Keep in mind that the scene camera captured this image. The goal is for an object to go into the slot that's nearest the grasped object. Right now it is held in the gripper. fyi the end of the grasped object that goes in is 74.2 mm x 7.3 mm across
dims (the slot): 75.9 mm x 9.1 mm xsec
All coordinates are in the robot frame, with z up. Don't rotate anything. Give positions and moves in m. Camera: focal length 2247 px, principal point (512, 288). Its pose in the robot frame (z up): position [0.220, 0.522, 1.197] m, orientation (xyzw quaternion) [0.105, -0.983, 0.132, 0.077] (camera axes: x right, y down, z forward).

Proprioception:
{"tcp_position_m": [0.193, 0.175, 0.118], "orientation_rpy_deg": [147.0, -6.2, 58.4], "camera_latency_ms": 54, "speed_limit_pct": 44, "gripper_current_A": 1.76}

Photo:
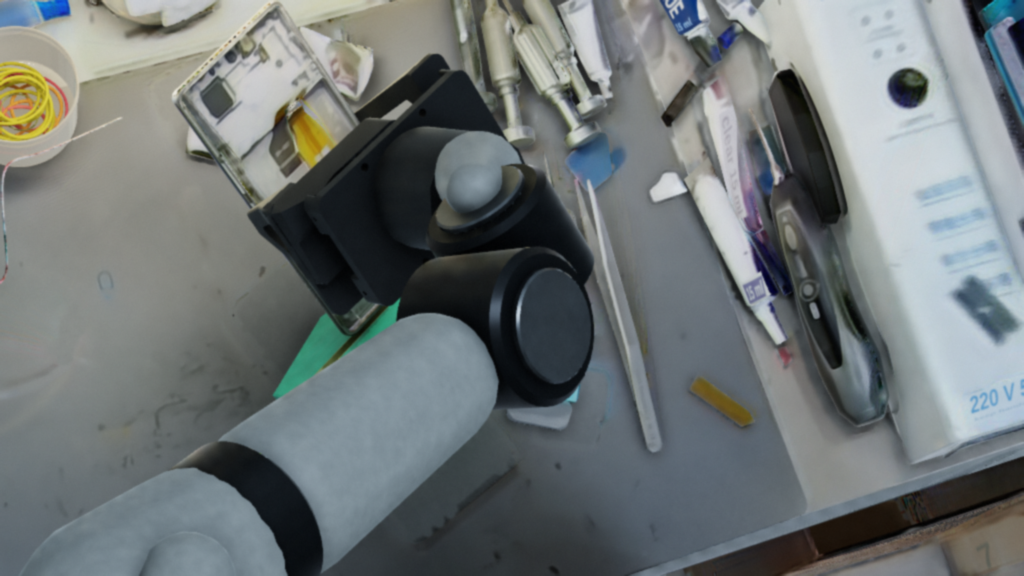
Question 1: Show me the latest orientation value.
[147.0, -6.2, 58.4]

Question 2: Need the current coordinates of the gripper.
[0.193, 0.175, 0.118]
